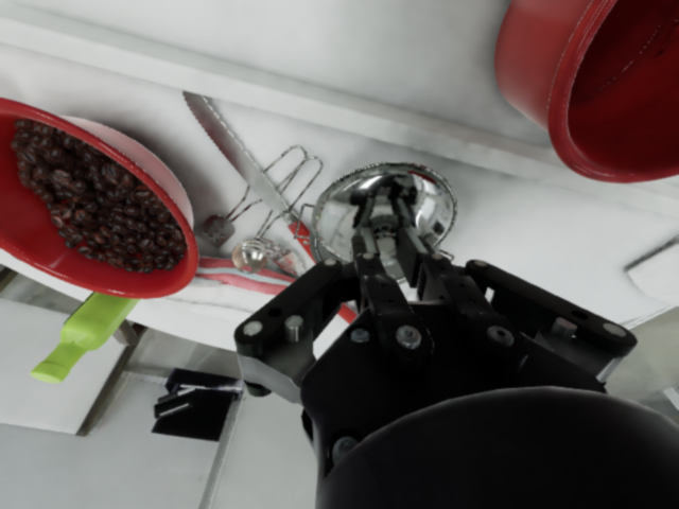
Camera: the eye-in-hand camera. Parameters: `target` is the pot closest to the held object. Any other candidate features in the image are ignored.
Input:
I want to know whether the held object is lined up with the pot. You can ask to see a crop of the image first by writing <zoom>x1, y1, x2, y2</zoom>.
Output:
<zoom>230, 0, 550, 320</zoom>
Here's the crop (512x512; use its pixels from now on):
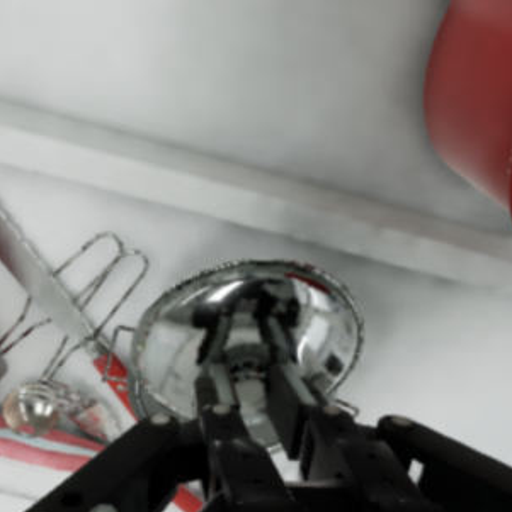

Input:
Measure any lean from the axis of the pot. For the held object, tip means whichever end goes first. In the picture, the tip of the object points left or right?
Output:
left

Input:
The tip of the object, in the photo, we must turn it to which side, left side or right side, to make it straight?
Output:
right

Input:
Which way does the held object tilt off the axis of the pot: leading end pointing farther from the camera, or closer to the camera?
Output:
closer

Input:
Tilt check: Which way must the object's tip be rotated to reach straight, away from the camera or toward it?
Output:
The tip must be rotated 10° away from the camera.

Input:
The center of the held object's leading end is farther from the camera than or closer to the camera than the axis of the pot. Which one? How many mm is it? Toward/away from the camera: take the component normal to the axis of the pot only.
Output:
29.0 mm closer

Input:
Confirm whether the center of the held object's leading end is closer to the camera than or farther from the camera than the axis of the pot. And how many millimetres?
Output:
29.0 mm closer

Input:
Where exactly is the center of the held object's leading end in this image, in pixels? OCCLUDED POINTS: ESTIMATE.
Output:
(244, 356)

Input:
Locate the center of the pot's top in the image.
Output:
(229, 396)

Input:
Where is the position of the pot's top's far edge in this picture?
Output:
(235, 463)

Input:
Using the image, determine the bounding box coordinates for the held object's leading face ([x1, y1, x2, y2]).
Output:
[130, 255, 363, 423]

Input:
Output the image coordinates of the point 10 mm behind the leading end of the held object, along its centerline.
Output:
(246, 374)

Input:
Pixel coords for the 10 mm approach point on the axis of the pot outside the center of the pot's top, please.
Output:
(230, 411)

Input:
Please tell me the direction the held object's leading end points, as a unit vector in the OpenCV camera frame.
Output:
[0.00, -0.79, 0.62]

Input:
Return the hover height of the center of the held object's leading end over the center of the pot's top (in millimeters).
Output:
8.1

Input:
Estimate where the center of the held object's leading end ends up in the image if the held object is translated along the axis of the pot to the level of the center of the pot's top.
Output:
(243, 345)
